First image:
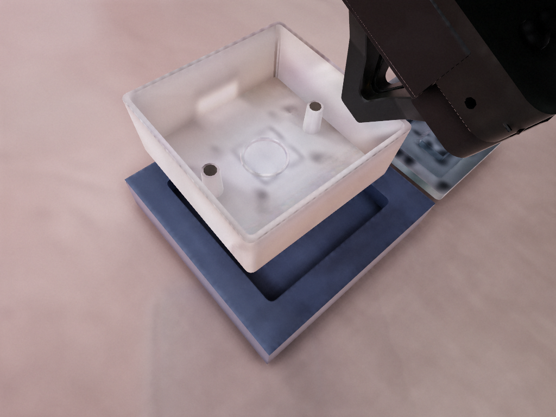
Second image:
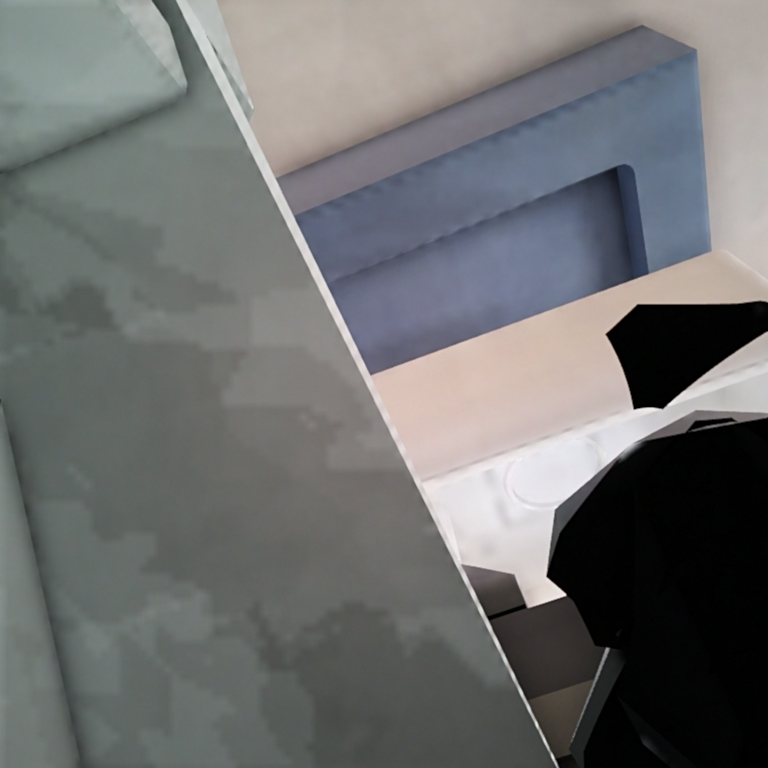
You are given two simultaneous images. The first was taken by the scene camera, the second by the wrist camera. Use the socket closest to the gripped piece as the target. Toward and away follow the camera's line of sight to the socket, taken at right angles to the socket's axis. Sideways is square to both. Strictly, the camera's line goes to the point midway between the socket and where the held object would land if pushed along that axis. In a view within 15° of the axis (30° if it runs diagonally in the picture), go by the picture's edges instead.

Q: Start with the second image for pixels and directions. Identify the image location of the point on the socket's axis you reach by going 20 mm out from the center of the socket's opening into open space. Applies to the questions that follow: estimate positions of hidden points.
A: [511, 434]
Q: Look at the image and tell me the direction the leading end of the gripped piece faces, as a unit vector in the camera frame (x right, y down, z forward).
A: [-0.15, -0.59, 0.79]
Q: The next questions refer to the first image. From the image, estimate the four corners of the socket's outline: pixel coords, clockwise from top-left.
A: [164, 182], [284, 109], [390, 201], [270, 303]
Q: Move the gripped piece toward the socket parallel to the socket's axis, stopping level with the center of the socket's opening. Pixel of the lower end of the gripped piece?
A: [263, 190]
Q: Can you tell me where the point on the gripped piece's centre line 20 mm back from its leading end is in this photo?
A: [266, 131]
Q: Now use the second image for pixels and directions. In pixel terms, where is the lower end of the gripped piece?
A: [551, 465]
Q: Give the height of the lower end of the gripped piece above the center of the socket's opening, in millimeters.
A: 28 mm
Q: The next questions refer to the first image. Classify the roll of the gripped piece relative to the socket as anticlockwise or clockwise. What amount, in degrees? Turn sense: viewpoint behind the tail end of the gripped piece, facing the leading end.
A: Clockwise, 2°
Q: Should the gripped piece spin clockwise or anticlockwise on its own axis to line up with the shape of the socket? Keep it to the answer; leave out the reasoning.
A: Anticlockwise
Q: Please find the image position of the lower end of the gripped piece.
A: [265, 159]
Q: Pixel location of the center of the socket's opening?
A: [278, 192]
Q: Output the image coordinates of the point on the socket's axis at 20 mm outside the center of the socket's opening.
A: [281, 170]
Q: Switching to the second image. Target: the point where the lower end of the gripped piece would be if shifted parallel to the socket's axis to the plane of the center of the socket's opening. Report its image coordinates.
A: [516, 391]
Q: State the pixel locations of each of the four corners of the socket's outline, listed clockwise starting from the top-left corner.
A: [254, 310], [632, 159], [672, 439], [386, 541]
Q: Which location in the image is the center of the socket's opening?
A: [488, 383]
